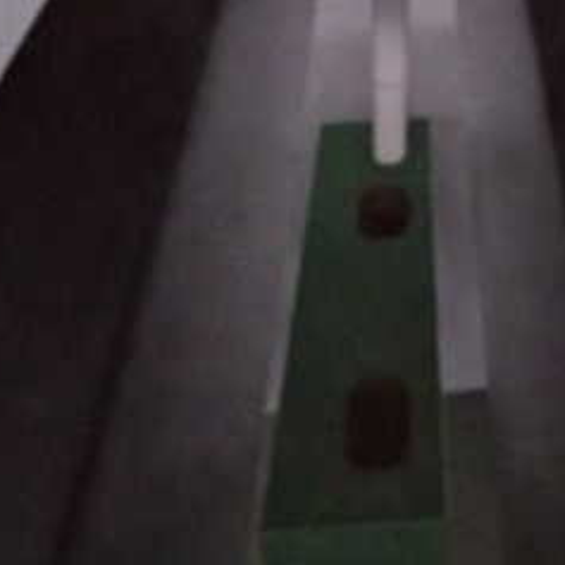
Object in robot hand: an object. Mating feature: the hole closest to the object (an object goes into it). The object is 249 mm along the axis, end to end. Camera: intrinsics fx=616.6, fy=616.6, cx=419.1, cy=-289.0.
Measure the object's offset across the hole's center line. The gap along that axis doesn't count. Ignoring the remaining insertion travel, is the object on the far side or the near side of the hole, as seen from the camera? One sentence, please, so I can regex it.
It is on the near side.
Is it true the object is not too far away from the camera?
Yes
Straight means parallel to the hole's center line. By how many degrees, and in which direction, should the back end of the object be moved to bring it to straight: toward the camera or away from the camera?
11.4°, away from the camera
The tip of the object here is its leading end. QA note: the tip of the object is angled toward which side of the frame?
Left
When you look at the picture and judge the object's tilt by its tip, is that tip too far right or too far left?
The tip is too far left.
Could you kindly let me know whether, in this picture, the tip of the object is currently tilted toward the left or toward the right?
The tip is tilted toward the left.
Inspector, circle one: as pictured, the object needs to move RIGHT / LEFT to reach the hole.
Left
